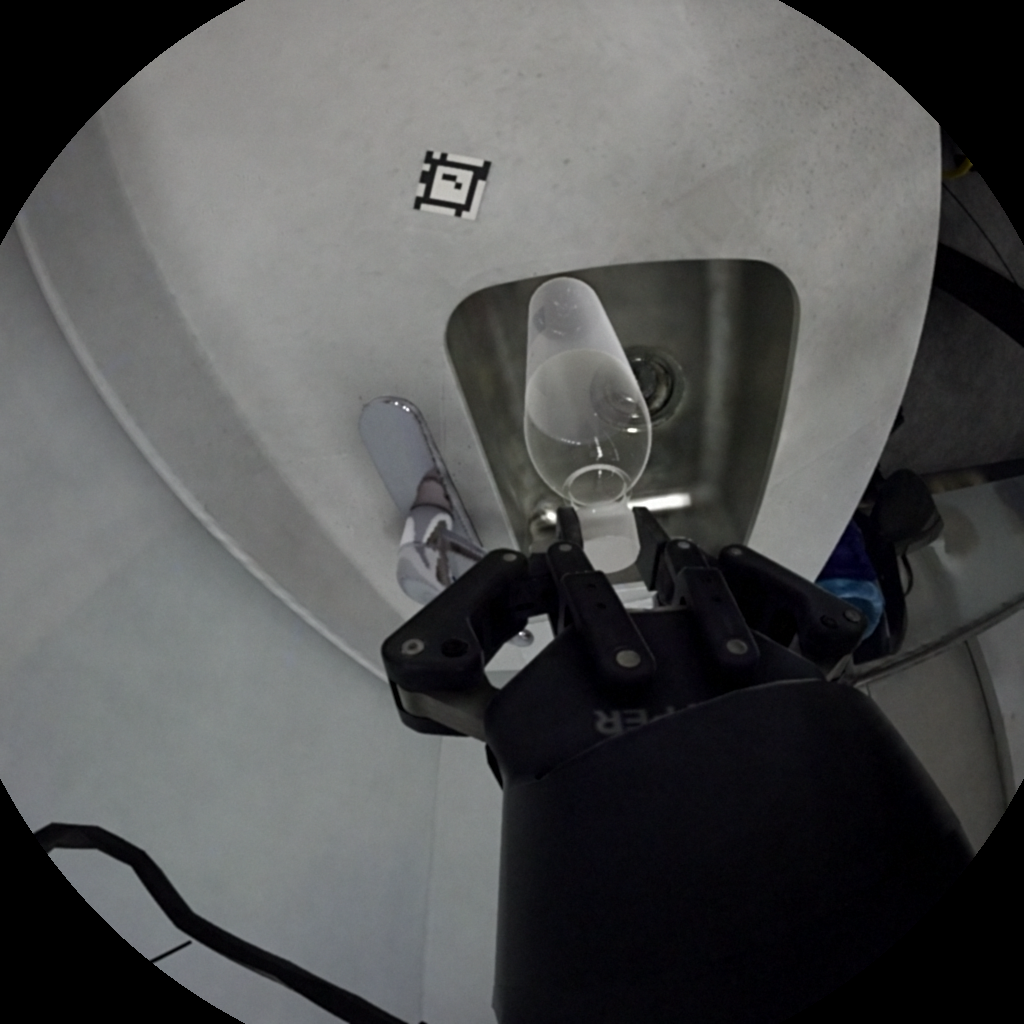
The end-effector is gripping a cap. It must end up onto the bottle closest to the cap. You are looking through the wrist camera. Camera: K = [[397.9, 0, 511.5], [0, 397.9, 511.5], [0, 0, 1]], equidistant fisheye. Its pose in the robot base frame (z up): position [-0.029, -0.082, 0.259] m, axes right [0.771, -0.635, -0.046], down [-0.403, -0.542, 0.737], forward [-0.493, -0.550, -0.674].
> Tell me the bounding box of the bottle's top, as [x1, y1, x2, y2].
[562, 467, 632, 517]

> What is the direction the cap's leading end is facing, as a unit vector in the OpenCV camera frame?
[0.02, -0.79, 0.62]

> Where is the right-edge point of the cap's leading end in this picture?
(634, 517)

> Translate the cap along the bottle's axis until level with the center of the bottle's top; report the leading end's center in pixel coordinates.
(597, 494)

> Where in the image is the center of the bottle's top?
(597, 494)

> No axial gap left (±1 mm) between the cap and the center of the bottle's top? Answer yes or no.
No

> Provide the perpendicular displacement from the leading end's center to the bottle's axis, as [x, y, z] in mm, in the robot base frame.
[0.2, 0.0, 0.0]

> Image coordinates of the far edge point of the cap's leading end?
(603, 540)

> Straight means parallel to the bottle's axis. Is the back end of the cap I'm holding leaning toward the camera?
No.

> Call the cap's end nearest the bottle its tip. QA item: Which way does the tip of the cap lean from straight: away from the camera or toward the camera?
The tip leans 5° toward the camera.

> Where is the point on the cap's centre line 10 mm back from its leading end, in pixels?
(603, 541)

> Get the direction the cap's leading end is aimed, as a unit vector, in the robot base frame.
[0.03, 0.07, -1.00]

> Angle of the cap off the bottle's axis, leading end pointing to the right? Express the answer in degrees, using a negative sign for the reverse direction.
0

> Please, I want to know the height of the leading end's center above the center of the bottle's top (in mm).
18 mm

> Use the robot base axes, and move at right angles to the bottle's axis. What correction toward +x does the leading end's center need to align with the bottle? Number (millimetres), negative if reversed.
0

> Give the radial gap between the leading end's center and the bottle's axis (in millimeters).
0 mm
